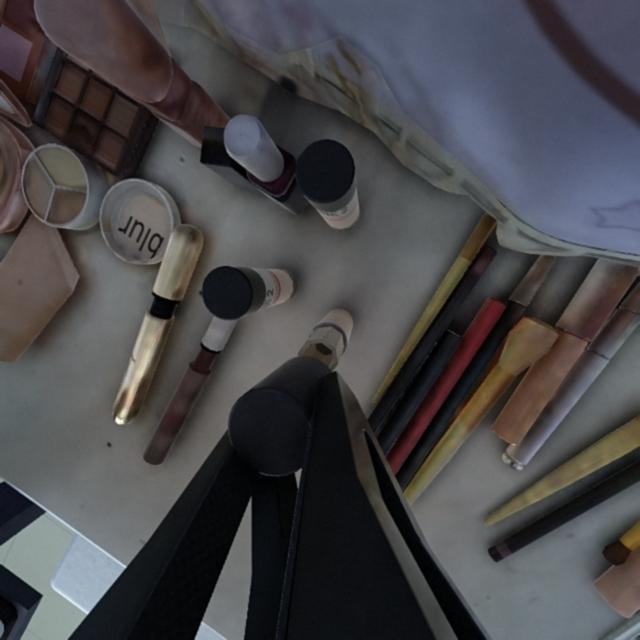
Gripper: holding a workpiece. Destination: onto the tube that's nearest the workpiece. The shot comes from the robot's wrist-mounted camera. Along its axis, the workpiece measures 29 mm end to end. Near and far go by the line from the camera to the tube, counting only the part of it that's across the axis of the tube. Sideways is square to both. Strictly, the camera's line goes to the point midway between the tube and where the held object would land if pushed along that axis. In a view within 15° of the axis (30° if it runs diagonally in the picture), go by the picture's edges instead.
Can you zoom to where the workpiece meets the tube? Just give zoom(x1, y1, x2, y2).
zoom(250, 290, 420, 460)
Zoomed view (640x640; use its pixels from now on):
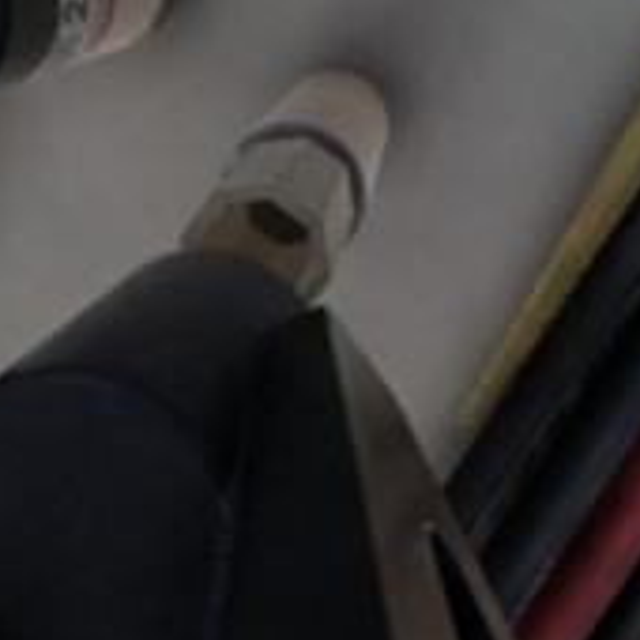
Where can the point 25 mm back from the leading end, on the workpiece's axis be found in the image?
(99, 508)
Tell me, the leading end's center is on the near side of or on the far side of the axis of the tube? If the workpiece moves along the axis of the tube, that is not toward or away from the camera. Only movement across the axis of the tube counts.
far side
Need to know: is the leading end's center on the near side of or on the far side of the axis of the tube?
far side
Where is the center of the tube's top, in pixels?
(254, 258)
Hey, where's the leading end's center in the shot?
(210, 364)
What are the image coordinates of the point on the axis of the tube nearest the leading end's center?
(217, 319)
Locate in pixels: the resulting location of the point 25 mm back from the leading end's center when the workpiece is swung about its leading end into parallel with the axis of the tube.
(121, 527)
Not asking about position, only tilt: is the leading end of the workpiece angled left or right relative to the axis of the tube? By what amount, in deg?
right, 3.6 degrees
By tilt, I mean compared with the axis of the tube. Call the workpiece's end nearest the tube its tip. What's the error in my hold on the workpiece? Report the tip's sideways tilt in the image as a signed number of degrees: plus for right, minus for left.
3.6°
